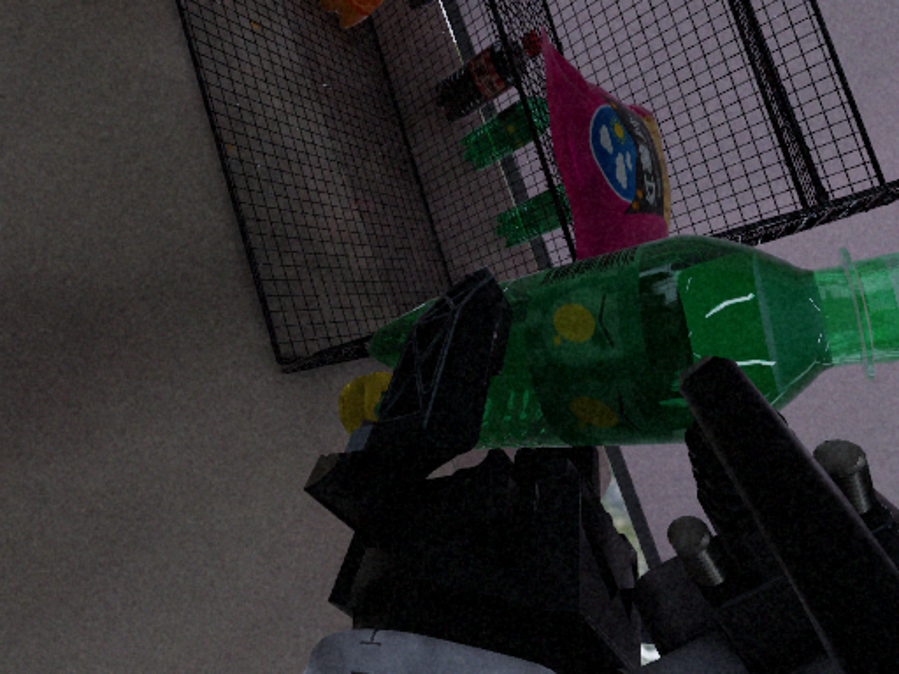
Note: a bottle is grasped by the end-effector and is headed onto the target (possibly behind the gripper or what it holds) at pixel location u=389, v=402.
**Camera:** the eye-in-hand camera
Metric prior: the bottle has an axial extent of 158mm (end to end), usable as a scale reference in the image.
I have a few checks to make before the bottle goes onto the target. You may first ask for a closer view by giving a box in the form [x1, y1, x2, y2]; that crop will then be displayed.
[250, 130, 620, 500]
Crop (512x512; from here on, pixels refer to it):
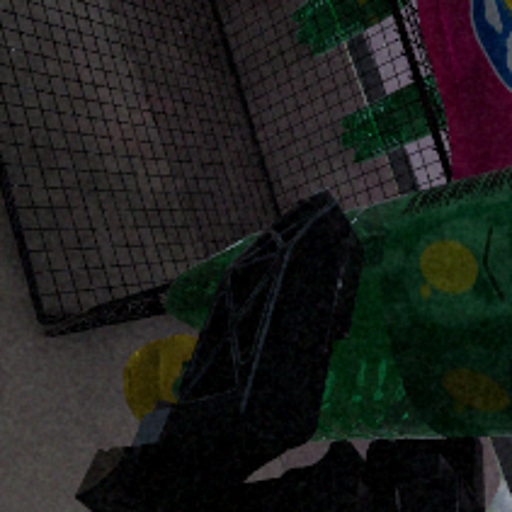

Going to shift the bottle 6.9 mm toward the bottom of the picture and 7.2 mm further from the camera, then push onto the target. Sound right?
No. Tilt the bottle's rear end 7° toward the top of the picture, pivoting on its leading end. Then make that move, and guide it straight on.

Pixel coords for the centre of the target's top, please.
(193, 376)

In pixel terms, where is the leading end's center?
(221, 344)

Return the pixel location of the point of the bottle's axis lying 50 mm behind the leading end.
(369, 322)

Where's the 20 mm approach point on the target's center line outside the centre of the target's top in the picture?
(240, 363)

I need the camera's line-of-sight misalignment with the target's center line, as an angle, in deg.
47°

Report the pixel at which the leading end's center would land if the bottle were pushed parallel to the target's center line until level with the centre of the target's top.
(172, 360)

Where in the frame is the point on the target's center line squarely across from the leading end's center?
(242, 362)
